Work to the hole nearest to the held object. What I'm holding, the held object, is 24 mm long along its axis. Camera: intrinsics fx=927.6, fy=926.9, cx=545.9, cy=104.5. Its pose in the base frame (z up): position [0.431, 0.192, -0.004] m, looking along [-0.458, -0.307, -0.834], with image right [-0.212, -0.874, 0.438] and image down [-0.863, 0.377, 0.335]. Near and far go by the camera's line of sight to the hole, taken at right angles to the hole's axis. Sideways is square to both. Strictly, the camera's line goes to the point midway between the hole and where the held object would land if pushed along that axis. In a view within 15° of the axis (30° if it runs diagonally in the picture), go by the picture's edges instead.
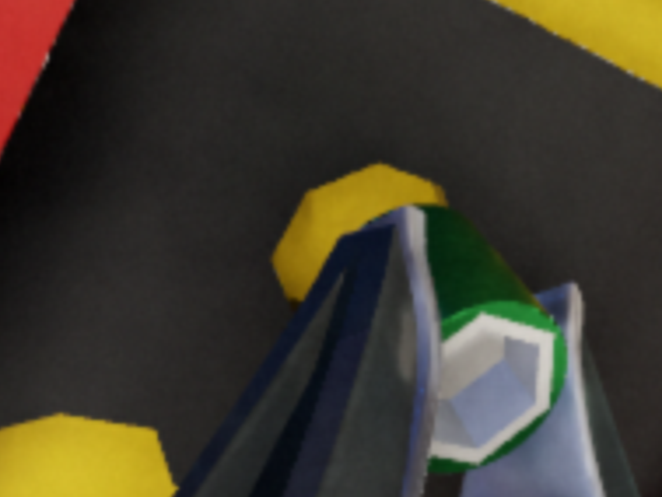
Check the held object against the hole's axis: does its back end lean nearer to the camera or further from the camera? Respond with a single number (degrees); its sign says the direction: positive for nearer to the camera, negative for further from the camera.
-2
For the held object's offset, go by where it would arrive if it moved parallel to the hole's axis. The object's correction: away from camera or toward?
Toward the camera.
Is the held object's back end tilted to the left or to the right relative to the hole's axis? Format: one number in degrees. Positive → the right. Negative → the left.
0
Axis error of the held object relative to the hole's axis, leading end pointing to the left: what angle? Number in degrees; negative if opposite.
0
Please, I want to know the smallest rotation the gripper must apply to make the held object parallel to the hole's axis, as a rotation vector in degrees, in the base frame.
[0, 2, 0]
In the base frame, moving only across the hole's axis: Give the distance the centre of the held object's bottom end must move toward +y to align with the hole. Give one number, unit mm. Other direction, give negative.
3
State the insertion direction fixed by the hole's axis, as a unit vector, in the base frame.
[0.00, 0.00, -1.00]
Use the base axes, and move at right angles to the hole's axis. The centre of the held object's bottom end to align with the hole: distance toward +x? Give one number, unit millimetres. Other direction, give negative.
1
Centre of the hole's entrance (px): (369,251)
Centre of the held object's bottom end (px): (407,278)
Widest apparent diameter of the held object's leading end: 173 px
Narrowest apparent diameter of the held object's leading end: 134 px
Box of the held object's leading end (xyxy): [323, 202, 485, 351]
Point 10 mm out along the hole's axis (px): (391,288)
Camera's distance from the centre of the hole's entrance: 13.0 cm
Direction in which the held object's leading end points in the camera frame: [-0.45, -0.36, 0.82]
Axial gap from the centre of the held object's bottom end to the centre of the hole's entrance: 8 mm
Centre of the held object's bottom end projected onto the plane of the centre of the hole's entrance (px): (389,249)
